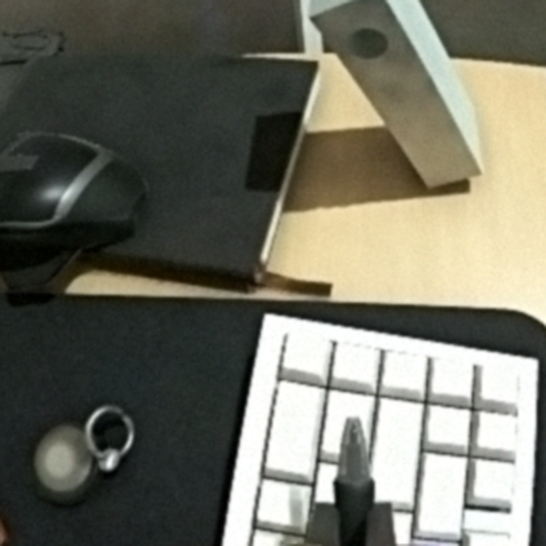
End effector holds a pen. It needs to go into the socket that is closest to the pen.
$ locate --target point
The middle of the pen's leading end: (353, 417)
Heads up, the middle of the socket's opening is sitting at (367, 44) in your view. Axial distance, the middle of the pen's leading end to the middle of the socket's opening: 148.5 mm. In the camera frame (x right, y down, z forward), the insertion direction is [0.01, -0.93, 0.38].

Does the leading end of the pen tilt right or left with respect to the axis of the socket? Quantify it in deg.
2° left
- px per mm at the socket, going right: 2.5
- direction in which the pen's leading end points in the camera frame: [-0.01, -1.00, -0.05]
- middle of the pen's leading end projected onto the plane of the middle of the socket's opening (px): (361, 43)
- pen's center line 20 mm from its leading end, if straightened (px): (351, 492)
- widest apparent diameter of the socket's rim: 41 px
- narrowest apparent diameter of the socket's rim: 30 px
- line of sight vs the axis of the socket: 39°
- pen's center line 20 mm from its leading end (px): (354, 489)
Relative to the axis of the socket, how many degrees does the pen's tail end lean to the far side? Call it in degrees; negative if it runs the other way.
25
